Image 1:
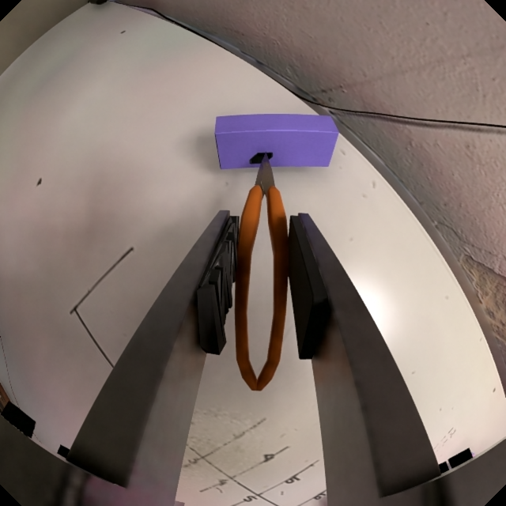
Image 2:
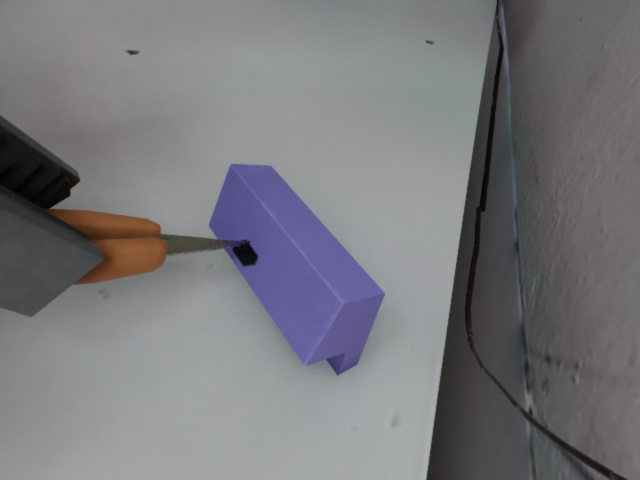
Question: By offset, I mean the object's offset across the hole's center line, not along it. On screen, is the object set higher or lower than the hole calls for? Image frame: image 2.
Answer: higher
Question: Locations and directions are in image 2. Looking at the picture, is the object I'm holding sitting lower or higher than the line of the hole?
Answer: higher
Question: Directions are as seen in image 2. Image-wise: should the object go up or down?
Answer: Down
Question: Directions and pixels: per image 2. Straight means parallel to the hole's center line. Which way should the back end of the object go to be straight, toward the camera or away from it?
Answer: Toward the camera, by 4°.
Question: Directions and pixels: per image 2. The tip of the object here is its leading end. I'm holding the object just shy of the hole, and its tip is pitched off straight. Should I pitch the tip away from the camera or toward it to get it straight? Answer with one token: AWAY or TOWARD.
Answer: AWAY
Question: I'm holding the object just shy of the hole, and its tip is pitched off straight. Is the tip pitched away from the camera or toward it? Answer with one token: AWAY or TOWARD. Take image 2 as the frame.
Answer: TOWARD
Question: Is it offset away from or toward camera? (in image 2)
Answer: Toward
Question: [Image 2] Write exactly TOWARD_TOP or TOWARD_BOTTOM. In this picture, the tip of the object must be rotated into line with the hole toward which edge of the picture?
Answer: TOWARD_TOP
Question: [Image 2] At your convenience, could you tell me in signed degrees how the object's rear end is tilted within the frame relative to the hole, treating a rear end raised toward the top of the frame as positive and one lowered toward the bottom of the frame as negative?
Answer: +4°
